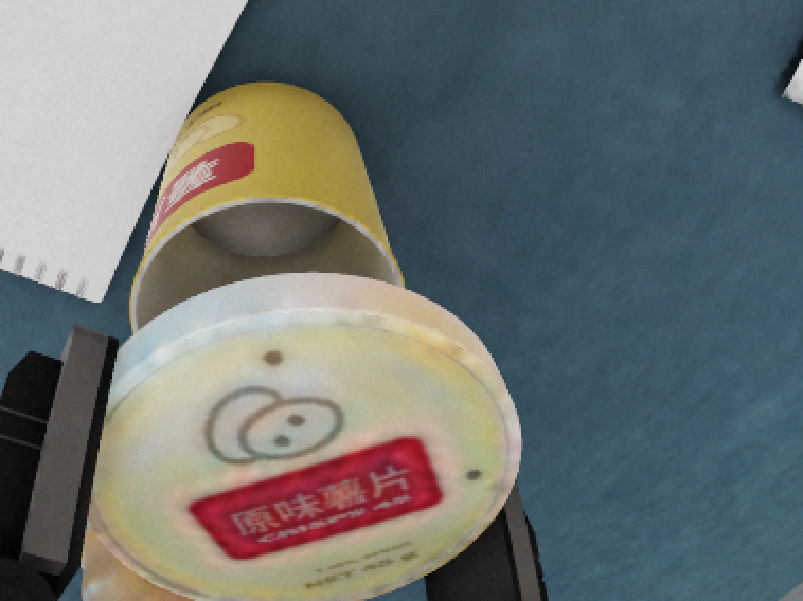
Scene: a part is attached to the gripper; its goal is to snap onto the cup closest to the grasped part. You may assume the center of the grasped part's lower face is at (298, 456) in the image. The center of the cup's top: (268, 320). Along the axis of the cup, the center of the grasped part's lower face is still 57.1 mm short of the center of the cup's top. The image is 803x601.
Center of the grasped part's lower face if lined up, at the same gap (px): (275, 512)

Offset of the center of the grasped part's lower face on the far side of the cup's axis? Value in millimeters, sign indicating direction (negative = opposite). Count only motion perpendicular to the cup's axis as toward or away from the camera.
-15

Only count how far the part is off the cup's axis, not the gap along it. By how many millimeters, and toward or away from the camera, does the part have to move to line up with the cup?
15 mm away from the camera.

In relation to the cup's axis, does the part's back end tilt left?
No
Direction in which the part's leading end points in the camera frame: [-0.10, -0.68, 0.73]
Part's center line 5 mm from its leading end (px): (301, 478)
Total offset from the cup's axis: 16 mm
